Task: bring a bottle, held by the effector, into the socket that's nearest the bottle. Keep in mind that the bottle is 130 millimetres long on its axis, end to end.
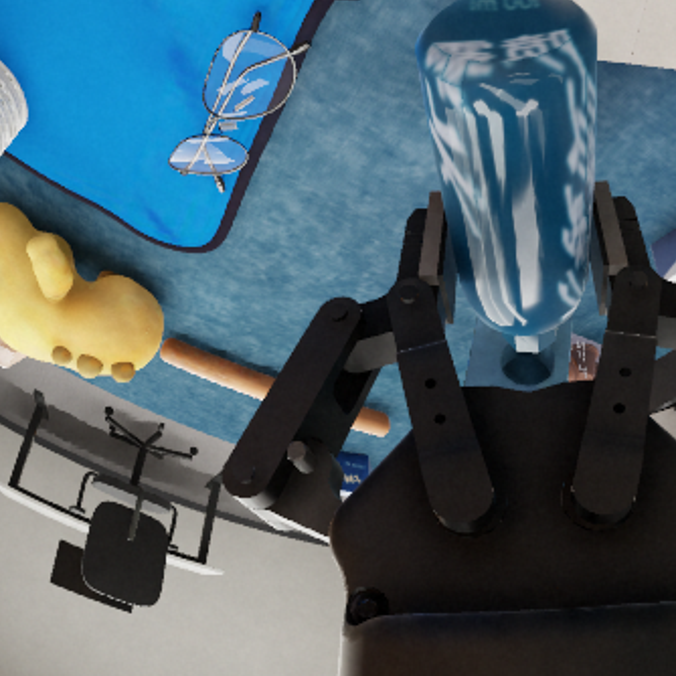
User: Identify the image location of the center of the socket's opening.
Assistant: [528, 360]
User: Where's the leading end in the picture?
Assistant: [530, 329]
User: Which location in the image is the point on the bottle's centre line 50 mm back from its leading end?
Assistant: [524, 248]
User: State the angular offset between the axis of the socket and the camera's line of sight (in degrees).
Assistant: 28.7°
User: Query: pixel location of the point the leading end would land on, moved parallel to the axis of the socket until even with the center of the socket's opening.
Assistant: [527, 353]
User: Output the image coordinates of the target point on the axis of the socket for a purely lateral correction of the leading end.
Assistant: [531, 337]
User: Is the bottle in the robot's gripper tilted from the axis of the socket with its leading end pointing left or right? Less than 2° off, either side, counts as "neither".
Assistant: right
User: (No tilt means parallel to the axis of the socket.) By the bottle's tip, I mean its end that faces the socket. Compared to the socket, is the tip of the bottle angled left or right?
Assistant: Right.
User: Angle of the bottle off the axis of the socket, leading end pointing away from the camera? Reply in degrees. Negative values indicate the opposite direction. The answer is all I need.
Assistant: 1.9
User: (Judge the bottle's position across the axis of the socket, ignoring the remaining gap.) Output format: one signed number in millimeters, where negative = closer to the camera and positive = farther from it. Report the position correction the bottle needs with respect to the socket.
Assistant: -3
